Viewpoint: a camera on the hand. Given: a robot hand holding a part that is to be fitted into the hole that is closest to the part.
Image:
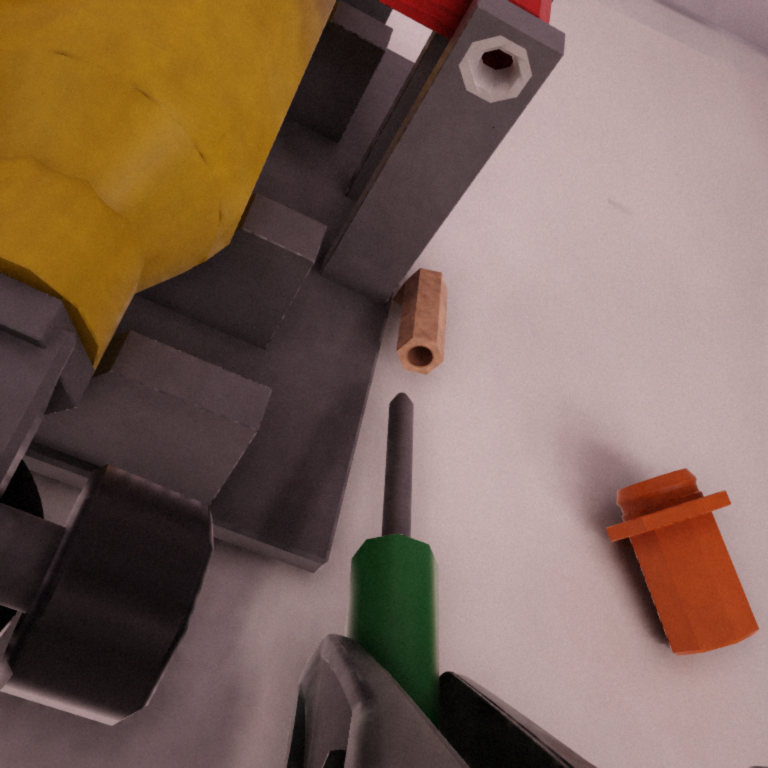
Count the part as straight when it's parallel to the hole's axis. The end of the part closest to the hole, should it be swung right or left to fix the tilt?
It should be swung right.
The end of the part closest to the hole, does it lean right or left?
It leans left.
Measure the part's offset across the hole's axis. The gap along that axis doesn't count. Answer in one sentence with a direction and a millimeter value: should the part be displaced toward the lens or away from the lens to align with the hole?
It should be displaced 2.1 mm toward the lens.
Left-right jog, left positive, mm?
-3.5 mm
